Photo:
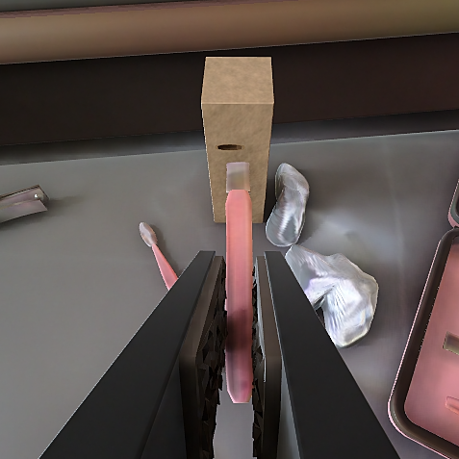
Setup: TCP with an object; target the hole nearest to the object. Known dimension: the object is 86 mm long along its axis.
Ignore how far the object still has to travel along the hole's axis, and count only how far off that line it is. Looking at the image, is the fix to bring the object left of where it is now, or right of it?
The fix is to bring it left.

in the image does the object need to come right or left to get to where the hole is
left

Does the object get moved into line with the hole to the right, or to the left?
left

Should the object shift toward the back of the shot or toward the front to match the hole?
Toward the back

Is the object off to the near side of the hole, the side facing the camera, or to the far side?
near
